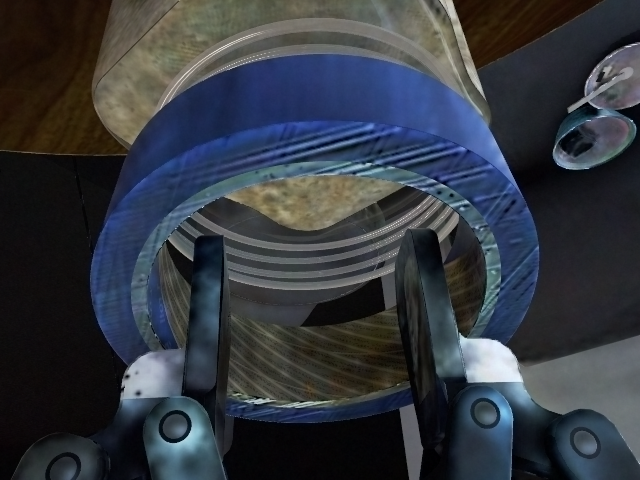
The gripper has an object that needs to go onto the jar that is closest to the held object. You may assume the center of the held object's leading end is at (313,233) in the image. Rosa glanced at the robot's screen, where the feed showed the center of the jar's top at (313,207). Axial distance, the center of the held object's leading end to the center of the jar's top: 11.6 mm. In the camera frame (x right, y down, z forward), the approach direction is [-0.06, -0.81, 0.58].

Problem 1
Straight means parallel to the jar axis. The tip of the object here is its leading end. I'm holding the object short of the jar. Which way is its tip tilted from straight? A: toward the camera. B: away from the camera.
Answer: B

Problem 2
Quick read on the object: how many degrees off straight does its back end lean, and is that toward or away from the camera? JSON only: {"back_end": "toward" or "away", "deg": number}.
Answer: {"back_end": "toward", "deg": 11}

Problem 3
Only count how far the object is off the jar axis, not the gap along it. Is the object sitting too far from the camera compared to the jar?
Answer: No

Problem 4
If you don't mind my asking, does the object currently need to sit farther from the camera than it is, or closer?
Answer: farther

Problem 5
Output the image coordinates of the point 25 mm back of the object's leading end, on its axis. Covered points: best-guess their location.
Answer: (319,309)

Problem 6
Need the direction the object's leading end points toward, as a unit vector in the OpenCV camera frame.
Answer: [-0.06, -0.68, 0.73]

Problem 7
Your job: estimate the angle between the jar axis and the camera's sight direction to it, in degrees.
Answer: 51°

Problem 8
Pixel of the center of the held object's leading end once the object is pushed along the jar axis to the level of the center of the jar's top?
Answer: (311,198)

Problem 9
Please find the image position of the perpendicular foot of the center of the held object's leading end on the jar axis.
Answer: (315,242)
